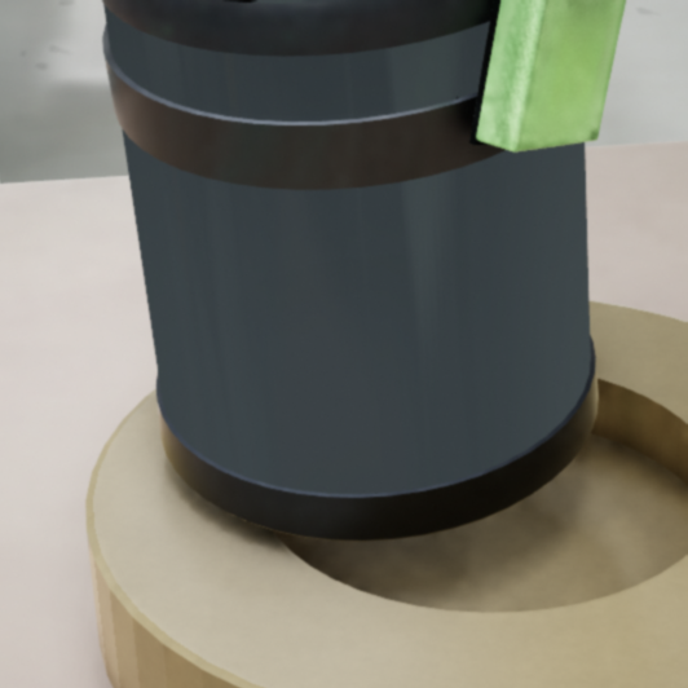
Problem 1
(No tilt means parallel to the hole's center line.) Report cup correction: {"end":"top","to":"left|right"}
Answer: {"end":"top","to":"right"}
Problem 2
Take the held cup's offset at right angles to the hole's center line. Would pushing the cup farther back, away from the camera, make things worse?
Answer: Yes
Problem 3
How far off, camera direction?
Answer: 11.6 mm too far from the camera.
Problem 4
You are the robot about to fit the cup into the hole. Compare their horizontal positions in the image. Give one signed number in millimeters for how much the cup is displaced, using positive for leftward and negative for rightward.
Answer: +19.8 mm
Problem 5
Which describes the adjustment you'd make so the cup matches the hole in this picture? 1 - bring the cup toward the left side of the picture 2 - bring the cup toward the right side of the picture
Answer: 2
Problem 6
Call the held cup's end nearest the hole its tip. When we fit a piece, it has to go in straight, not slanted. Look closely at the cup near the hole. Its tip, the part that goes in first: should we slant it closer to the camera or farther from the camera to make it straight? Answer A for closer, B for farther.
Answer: A
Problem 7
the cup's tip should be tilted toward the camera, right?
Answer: yes
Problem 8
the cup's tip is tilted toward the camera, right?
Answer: no
